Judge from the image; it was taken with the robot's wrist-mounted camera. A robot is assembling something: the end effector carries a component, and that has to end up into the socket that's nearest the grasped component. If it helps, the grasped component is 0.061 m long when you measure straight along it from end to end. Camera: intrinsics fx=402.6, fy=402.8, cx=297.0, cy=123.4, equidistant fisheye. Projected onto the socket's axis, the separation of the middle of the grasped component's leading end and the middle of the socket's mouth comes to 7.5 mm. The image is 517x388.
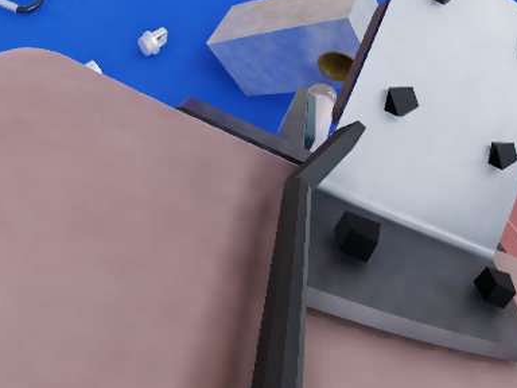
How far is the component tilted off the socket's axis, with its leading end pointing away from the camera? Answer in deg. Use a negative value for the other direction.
11.9

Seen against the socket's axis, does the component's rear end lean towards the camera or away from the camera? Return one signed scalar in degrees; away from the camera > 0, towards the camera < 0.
-11.9

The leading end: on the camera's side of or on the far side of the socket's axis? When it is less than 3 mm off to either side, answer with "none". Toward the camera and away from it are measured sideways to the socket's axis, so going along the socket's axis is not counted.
far side

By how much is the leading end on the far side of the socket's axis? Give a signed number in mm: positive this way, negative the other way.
10.0

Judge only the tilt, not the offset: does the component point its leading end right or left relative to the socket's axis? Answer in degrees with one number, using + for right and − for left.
-2.3

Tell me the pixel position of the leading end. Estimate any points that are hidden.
[322, 92]

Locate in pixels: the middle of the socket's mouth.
[338, 67]

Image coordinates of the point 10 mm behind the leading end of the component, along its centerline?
[317, 107]

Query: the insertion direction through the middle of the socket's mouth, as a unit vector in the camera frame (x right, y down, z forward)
[0.33, -0.78, 0.53]

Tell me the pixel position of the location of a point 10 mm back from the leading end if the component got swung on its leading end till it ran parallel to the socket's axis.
[315, 110]

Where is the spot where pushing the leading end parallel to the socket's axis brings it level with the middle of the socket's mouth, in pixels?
[327, 79]

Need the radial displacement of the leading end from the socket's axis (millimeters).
10.3
